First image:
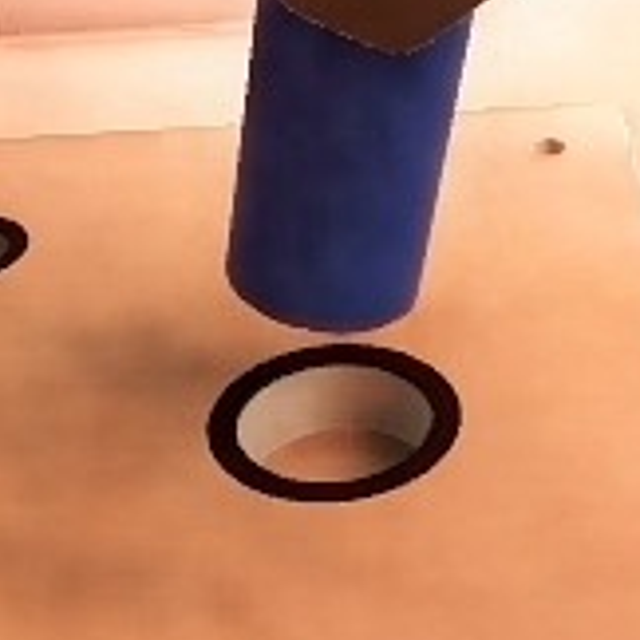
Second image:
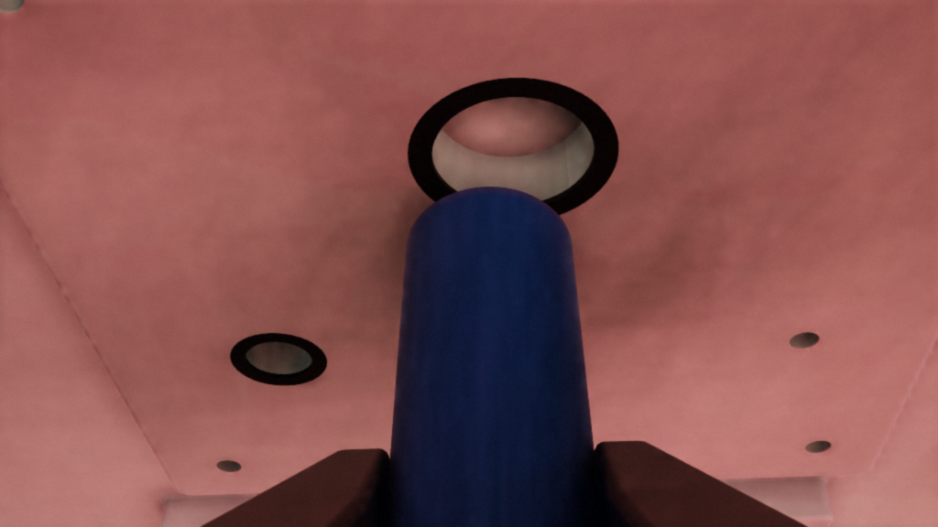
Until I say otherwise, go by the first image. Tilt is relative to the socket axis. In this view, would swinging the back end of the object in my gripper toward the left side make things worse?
No
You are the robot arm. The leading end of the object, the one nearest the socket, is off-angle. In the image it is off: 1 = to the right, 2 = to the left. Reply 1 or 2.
2
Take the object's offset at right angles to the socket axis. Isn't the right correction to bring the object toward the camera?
Yes
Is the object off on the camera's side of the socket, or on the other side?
the other side
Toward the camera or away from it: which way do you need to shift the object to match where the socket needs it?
Toward
